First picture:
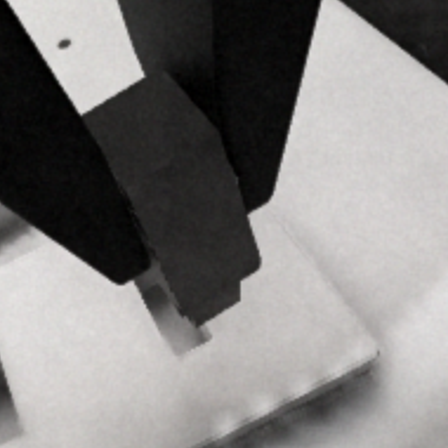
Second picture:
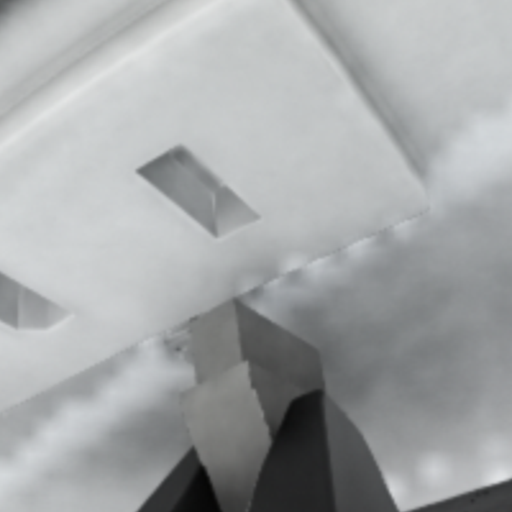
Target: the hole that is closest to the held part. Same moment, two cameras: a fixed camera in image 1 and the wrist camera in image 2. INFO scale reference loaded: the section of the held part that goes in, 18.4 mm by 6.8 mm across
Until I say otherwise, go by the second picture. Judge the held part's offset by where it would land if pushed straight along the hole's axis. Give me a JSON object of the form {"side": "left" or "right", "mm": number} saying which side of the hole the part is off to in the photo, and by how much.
{"side": "right", "mm": 4.8}
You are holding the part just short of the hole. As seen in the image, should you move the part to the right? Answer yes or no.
No
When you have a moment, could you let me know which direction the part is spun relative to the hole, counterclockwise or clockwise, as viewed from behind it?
Counterclockwise
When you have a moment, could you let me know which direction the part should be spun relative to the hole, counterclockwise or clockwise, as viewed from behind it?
Clockwise
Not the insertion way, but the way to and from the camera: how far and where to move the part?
3.5 mm closer to the camera
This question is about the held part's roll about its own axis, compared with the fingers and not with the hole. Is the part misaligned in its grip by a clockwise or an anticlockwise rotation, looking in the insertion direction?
Anticlockwise
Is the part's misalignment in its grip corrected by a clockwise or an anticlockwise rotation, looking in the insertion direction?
Clockwise
